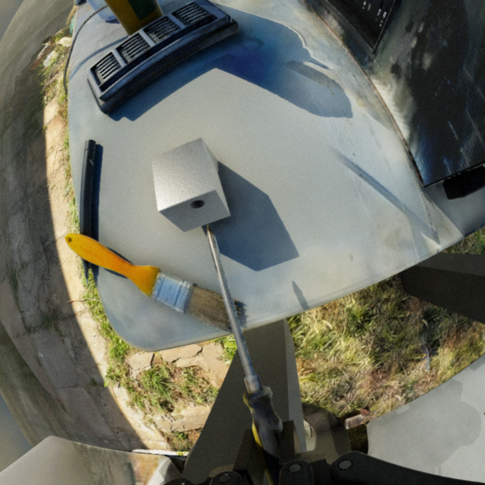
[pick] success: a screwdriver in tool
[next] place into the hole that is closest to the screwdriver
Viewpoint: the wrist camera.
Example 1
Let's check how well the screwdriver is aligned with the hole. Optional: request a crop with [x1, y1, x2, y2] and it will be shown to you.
[150, 150, 260, 260]
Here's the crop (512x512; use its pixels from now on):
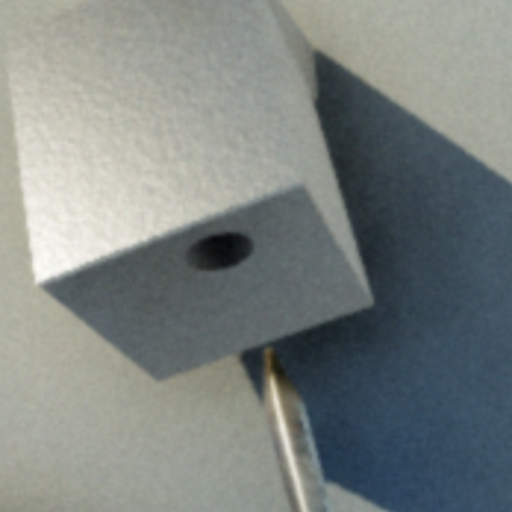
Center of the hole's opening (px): (219, 252)
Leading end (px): (268, 349)
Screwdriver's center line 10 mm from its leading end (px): (287, 425)
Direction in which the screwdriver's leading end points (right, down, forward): [-0.27, -0.92, 0.30]
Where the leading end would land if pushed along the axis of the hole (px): (239, 235)
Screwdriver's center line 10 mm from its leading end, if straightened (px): (288, 424)
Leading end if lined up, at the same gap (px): (246, 364)
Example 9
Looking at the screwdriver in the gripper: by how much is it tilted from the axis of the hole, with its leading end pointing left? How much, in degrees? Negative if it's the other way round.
-1
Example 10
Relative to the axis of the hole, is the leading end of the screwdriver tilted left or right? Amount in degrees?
Right, 1°
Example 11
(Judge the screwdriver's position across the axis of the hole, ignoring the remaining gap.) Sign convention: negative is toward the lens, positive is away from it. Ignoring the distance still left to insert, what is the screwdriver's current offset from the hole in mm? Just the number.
-2.9
